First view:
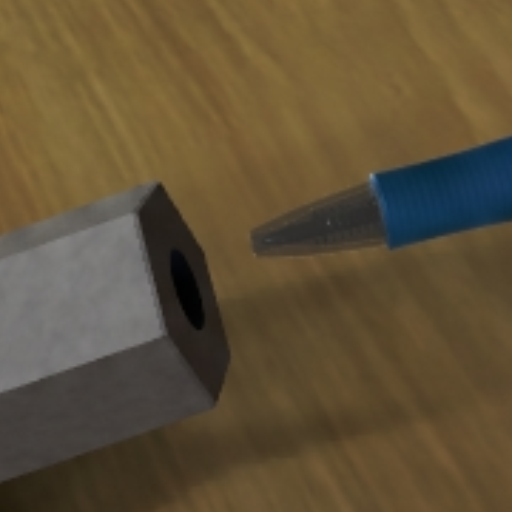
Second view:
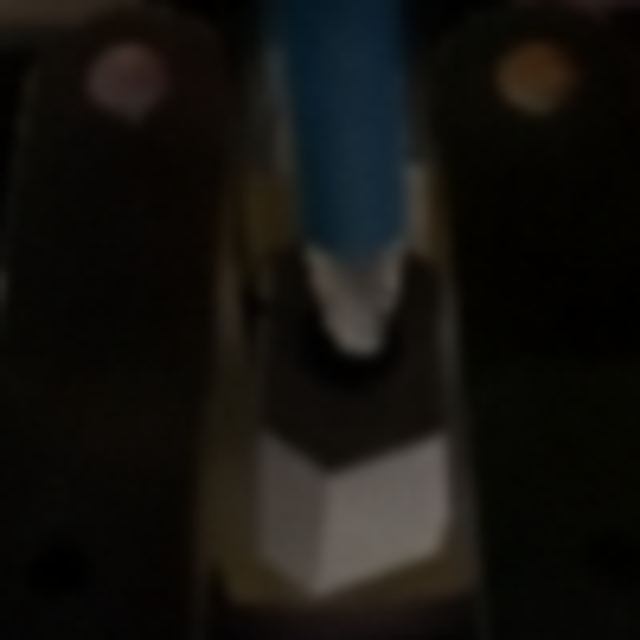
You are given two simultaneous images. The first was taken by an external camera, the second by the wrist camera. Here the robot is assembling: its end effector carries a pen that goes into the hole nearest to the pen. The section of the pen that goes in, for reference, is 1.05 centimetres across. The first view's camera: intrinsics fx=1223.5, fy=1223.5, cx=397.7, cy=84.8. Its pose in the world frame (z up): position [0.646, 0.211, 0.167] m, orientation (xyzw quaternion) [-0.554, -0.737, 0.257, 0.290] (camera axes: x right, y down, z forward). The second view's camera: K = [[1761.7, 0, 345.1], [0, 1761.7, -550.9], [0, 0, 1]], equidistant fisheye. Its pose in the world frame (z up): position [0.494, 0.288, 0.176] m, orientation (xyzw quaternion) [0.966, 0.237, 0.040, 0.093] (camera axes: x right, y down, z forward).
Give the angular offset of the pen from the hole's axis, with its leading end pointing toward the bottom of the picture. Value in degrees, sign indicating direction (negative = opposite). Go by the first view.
-5.5
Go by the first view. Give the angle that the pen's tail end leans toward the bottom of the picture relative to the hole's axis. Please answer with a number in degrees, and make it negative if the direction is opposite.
5.5
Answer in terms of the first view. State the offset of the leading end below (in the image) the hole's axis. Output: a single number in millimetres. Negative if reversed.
-2.7
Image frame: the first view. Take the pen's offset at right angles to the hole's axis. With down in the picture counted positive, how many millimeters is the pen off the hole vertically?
-2.7 mm
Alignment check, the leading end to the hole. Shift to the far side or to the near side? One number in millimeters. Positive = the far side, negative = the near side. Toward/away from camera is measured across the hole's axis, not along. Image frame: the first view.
4.2
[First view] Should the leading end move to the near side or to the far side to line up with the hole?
far side
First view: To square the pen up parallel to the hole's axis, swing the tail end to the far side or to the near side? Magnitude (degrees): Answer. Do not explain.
near side, 14.1°
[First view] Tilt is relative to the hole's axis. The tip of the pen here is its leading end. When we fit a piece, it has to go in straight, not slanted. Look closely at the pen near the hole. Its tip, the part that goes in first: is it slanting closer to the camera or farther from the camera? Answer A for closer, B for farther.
A
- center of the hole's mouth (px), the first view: (187, 289)
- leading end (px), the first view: (251, 244)
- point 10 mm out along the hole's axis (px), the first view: (258, 264)
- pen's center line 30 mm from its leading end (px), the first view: (474, 189)
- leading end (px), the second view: (359, 340)
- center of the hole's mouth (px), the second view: (349, 343)
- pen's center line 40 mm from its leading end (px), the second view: (348, 34)
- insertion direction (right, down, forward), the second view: [-0.05, 0.82, 0.57]
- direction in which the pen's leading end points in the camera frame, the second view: [0.03, 0.94, 0.35]
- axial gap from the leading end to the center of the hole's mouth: 10.8 mm
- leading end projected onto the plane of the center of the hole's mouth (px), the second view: (353, 384)
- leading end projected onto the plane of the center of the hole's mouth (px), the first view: (172, 272)
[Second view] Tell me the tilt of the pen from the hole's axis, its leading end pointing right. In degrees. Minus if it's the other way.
5.7
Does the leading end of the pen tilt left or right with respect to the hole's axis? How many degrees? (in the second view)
right, 5.7°
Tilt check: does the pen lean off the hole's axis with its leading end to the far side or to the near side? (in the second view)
near side
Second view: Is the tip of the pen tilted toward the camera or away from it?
toward
